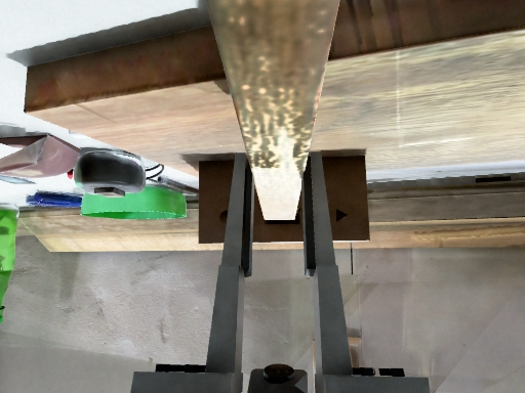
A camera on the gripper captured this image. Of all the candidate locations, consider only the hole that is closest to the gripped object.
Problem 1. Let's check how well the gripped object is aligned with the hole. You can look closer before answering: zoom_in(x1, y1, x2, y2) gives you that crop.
zoom_in(240, 140, 350, 250)
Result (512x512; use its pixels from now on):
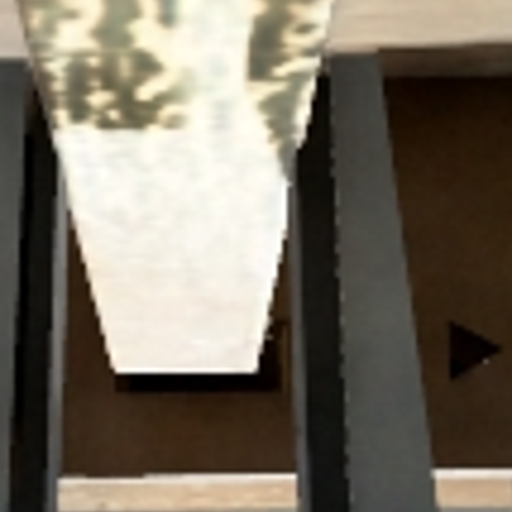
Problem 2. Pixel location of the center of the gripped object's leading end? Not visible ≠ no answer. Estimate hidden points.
[184, 354]
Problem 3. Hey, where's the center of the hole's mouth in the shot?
[200, 356]
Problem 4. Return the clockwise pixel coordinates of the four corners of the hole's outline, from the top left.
[113, 322], [287, 318], [289, 390], [114, 393]
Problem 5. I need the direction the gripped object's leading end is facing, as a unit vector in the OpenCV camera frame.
[0.05, 0.24, 0.97]
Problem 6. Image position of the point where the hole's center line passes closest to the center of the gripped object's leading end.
[200, 353]
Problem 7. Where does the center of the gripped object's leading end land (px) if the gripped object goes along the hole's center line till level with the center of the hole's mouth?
[185, 357]
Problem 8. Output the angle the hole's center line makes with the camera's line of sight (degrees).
5°
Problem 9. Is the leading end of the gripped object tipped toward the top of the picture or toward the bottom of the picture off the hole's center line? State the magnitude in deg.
Down, 6°
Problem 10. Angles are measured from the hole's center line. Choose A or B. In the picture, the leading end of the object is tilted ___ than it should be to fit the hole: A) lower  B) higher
A
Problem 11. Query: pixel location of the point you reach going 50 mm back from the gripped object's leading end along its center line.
[182, 274]
